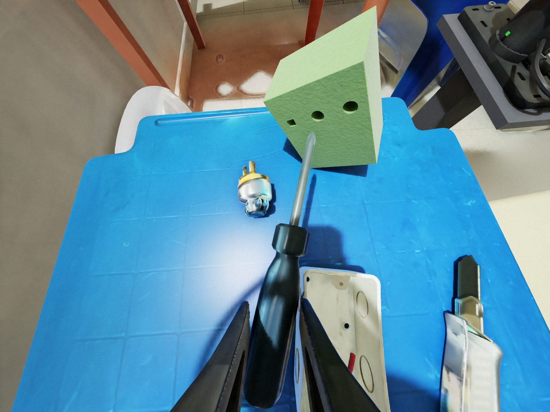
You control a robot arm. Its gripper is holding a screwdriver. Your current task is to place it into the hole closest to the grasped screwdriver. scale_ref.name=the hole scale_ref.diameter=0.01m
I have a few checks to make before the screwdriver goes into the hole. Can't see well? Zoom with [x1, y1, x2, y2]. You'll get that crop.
[260, 70, 370, 180]
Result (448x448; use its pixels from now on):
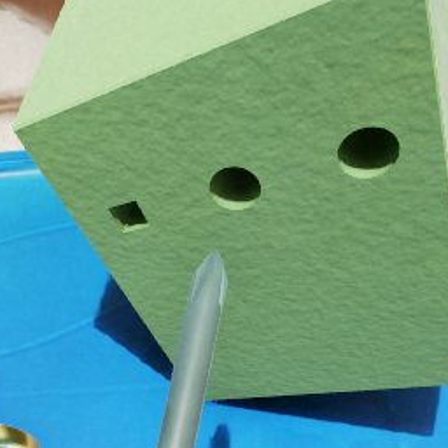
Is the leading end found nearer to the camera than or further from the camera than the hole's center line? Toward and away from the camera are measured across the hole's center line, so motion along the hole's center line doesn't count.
nearer
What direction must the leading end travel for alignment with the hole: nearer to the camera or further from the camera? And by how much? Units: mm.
further, 7 mm
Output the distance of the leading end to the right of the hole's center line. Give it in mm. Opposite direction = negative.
0
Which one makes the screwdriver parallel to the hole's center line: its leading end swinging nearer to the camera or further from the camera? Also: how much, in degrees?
further, 5°
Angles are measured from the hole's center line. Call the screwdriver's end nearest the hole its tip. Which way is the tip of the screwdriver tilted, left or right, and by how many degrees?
Left, 5 degrees
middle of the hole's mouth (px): [234, 189]
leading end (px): [215, 252]
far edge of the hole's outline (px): [228, 209]
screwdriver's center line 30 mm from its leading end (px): [183, 409]
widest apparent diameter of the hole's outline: 52 px
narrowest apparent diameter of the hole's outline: 43 px
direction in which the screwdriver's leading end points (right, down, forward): [0.22, -0.96, 0.18]
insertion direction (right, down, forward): [0.30, -0.92, 0.26]
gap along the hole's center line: 22 mm
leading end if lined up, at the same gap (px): [207, 280]
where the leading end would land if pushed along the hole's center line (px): [244, 157]
